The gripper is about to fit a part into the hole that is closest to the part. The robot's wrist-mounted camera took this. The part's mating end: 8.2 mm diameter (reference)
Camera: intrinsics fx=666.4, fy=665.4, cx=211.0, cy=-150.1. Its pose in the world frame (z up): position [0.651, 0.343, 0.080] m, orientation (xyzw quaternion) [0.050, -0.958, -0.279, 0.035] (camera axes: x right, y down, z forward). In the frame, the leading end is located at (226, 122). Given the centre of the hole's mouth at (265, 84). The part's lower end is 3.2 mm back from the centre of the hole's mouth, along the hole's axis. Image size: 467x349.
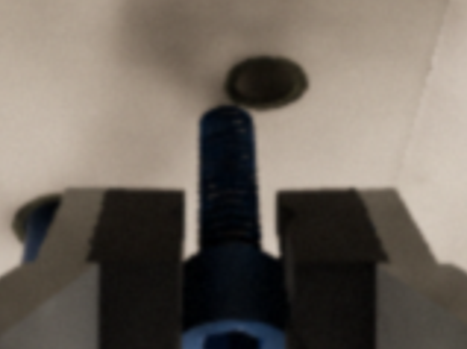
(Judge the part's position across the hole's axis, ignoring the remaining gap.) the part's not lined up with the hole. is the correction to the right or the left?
to the right
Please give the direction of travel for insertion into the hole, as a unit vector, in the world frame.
[0.00, 0.00, -1.00]
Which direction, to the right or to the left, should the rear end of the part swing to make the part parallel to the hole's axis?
right
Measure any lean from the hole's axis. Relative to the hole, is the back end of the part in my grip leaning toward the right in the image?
No
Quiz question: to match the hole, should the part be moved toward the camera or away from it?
Toward it
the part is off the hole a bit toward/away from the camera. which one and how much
away, 3.6 mm
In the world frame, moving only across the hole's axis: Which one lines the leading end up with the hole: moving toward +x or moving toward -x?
-x
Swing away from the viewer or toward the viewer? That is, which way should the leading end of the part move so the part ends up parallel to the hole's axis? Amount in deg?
away, 1 degree
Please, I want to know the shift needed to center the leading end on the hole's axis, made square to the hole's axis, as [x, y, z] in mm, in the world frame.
[-5.4, -4.8, 0.0]
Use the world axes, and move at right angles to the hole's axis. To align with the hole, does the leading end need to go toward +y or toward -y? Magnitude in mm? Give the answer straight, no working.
-y, 4.8 mm
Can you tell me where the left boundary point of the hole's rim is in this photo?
(235, 87)
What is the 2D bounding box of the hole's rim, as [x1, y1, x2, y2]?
[235, 64, 295, 103]
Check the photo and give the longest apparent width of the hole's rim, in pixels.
60 px
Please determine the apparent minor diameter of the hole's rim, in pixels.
39 px
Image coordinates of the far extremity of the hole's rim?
(266, 103)
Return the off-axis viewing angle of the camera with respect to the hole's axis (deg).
52 degrees
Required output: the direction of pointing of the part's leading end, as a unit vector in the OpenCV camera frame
[-0.01, -0.56, 0.83]
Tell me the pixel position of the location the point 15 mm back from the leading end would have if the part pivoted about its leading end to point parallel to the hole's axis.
(233, 225)
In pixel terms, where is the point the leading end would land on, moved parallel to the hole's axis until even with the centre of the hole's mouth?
(225, 103)
